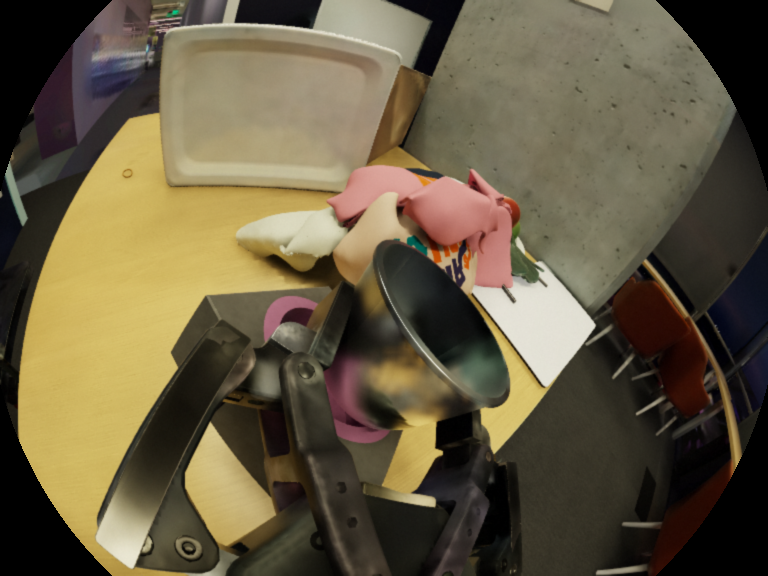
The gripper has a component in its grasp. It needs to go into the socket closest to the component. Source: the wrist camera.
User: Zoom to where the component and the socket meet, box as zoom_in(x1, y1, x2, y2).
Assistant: zoom_in(220, 270, 500, 550)
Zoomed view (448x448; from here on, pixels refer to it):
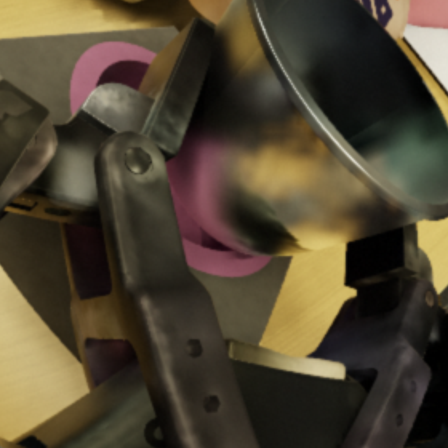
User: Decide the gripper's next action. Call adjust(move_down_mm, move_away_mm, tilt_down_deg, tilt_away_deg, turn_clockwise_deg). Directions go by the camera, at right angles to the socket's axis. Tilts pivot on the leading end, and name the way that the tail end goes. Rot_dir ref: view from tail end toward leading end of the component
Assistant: adjust(-14.8, 1.1, 0, 13, 0)
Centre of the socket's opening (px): (187, 149)
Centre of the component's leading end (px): (238, 170)
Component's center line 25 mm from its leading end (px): (296, 128)
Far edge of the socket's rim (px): (226, 125)
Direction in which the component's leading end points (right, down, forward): [-0.66, 0.62, 0.42]
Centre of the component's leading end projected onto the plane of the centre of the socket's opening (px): (214, 187)
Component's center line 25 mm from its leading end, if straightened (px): (302, 122)
